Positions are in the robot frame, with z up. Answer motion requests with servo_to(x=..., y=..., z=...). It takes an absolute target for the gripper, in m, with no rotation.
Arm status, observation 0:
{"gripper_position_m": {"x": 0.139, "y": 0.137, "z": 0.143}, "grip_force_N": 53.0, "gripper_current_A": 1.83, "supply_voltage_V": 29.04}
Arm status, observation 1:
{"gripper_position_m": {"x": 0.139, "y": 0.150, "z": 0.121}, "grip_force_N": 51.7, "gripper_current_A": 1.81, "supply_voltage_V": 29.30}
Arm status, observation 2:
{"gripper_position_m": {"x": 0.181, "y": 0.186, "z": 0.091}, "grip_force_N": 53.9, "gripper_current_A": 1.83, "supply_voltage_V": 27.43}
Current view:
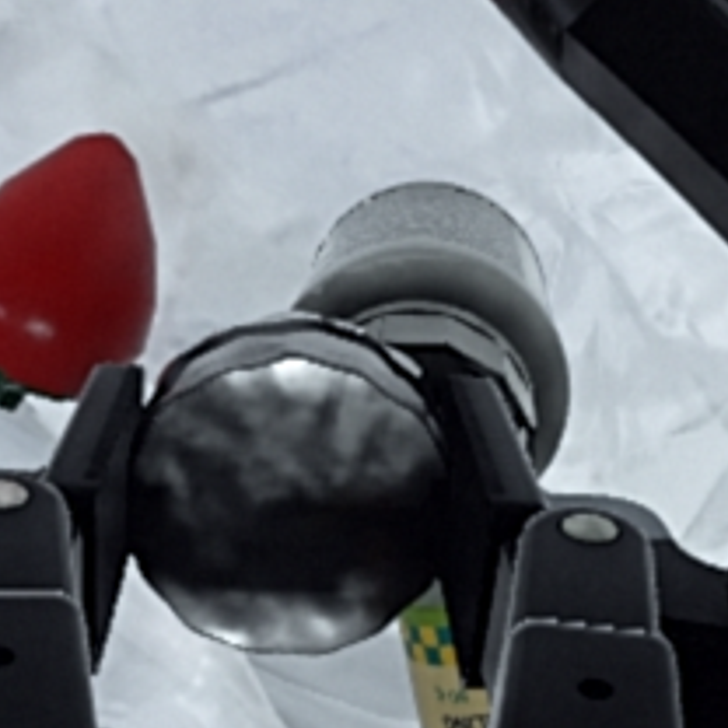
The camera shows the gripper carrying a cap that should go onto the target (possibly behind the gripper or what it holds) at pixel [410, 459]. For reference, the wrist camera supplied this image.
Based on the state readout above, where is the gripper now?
{"x": 0.181, "y": 0.186, "z": 0.091}

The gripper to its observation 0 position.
servo_to(x=0.139, y=0.137, z=0.143)

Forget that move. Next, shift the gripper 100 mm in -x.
servo_to(x=0.081, y=0.186, z=0.091)
